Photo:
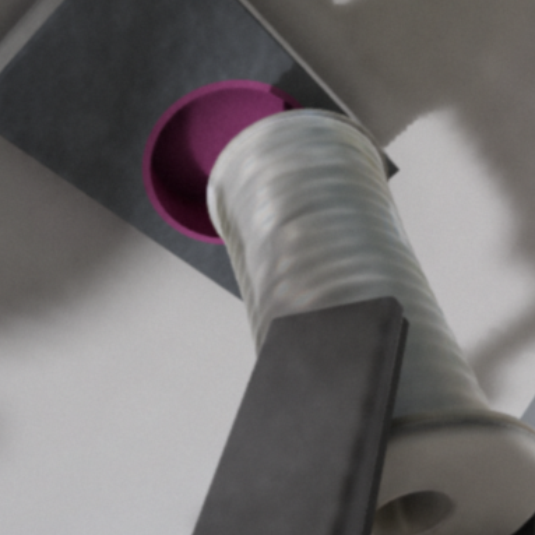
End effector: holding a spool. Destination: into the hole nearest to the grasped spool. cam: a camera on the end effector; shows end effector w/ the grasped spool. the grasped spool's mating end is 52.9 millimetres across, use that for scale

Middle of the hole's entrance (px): (235, 168)
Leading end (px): (299, 192)
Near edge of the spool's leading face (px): (266, 115)
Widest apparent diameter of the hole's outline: 167 px
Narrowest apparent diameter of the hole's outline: 148 px
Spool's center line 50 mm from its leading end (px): (339, 308)
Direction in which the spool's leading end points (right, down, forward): [-0.21, -0.63, 0.74]
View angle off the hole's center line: 29°
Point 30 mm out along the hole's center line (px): (254, 215)

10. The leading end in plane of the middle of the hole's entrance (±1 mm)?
No
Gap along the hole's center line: 31.4 mm
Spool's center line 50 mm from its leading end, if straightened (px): (353, 296)
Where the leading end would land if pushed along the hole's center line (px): (274, 145)

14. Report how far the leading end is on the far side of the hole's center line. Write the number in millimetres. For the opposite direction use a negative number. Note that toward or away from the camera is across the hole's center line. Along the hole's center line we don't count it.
-1.8

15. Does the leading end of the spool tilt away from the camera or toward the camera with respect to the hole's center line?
Toward

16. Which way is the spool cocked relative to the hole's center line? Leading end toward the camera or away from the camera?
Toward

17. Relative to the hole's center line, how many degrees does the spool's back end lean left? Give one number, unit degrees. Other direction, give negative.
5

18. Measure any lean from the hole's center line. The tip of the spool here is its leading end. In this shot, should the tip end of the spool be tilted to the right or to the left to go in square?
It should be tilted to the left.
